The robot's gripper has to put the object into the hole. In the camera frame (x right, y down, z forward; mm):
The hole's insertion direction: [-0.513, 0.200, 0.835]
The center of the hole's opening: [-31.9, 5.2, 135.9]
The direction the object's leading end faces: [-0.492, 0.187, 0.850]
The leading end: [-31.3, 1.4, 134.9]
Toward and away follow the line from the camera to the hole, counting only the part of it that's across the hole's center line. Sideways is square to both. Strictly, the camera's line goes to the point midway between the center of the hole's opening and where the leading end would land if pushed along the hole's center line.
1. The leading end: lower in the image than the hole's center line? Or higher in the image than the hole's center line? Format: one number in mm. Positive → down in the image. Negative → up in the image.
-3.1

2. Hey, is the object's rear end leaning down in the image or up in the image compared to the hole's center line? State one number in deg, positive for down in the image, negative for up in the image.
0

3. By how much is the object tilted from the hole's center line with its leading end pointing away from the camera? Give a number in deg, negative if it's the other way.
2
